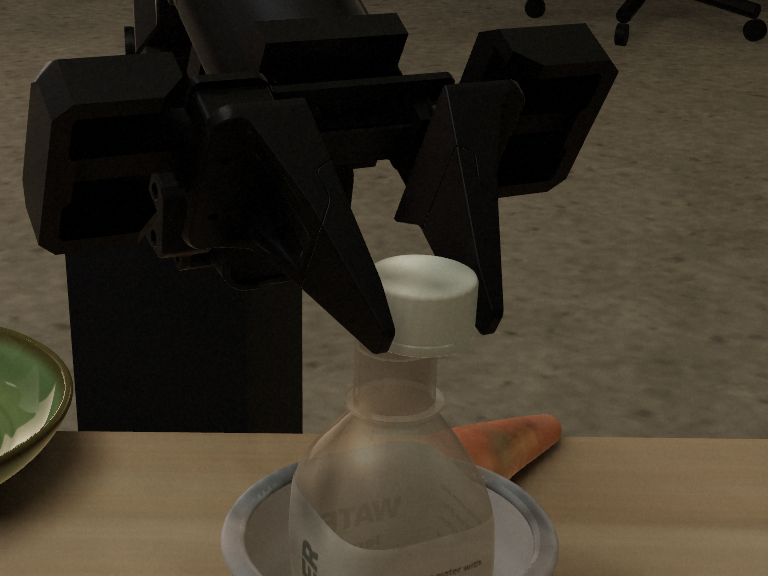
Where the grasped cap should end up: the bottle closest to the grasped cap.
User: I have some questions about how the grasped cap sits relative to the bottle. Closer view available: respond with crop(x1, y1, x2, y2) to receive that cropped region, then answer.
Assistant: crop(340, 220, 550, 430)
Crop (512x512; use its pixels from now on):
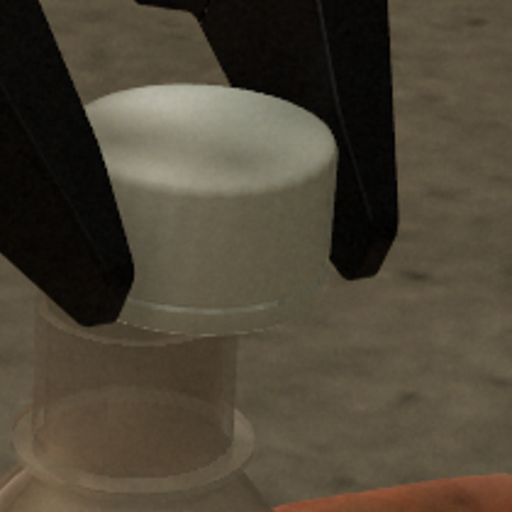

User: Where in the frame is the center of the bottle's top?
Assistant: x=137, y=300

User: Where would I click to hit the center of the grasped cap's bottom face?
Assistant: x=192, y=277

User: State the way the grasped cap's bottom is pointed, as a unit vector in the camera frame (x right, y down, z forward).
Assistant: [-0.05, 0.92, 0.40]

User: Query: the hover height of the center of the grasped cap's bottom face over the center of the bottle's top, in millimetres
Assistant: 4.0 mm

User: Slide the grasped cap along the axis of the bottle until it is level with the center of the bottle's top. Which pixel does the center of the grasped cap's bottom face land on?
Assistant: x=191, y=306

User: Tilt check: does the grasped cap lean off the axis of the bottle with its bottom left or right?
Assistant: Left

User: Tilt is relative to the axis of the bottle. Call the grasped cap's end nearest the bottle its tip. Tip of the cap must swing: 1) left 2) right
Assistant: 2
